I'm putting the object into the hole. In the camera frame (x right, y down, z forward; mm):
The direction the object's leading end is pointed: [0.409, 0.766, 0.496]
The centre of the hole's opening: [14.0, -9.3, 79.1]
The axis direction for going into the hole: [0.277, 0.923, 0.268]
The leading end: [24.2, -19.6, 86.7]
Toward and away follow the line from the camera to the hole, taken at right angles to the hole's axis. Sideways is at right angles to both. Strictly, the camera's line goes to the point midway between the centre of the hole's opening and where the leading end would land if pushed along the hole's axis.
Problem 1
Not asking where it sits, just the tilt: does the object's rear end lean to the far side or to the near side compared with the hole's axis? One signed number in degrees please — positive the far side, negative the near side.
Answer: -16.7
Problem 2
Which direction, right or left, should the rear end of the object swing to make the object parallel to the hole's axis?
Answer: Right
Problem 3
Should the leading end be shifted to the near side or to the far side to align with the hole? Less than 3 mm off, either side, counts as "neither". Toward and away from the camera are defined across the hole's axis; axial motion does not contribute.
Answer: Near side
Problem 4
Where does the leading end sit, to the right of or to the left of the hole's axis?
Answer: Right
